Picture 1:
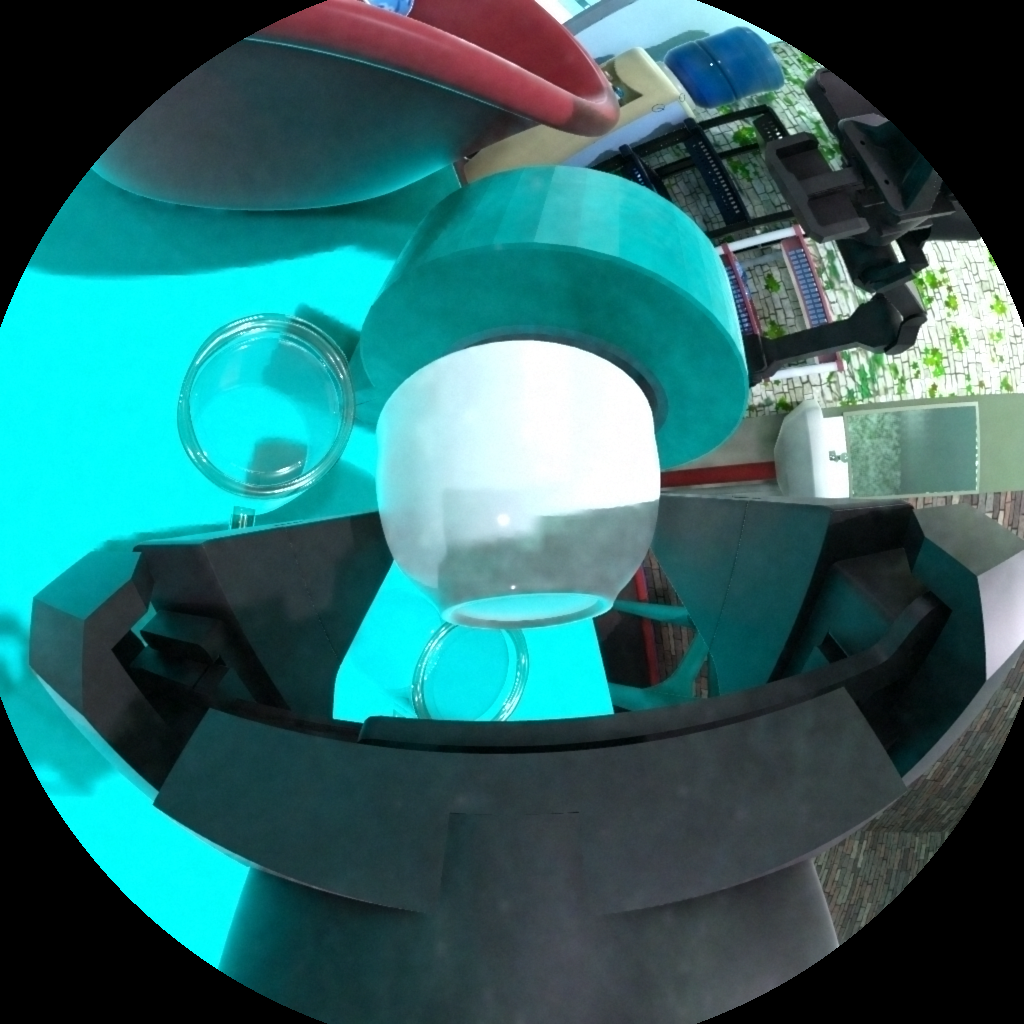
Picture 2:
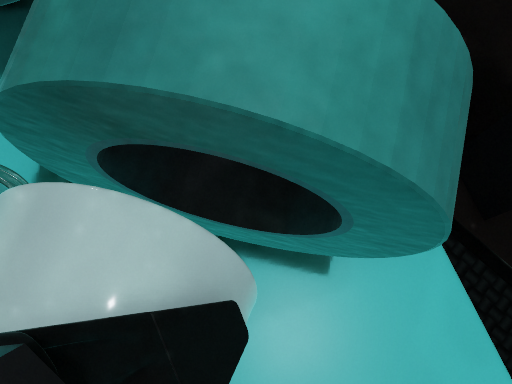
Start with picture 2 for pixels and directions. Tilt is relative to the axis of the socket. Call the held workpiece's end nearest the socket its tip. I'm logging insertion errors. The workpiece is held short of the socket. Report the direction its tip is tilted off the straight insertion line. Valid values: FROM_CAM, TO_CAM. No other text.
FROM_CAM
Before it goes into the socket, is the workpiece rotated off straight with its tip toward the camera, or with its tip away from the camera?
It's rotated with its tip away from the camera.
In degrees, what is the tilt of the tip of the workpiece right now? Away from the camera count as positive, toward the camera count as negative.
+19°
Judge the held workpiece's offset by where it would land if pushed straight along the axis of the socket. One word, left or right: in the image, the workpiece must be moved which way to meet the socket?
right
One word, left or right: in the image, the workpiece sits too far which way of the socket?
left
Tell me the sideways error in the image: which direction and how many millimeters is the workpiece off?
Left, 22.8 mm
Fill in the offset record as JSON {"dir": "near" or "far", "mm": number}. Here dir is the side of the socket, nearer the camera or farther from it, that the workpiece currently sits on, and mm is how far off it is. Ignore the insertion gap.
{"dir": "near", "mm": 9.1}
